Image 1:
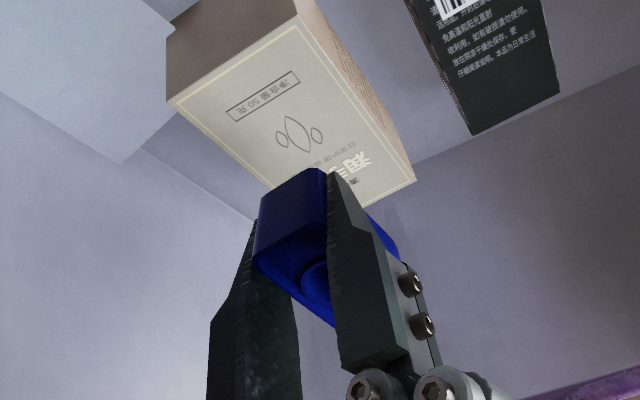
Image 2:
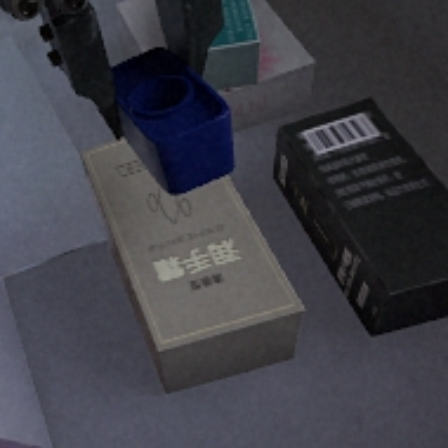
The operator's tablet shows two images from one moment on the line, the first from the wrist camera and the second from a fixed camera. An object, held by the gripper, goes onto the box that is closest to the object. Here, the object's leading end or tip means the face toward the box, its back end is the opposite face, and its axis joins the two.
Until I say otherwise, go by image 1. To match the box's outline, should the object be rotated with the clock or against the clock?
with
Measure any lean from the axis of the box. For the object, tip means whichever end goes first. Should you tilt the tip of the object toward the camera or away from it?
toward
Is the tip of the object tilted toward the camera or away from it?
away
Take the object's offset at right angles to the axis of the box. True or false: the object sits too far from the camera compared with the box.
False
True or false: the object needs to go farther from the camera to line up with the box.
True
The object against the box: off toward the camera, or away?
toward the camera
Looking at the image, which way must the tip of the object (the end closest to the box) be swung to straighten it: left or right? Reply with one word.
left
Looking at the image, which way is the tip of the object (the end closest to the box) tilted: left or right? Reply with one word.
right
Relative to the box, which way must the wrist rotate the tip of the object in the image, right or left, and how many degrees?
Left, 7 degrees
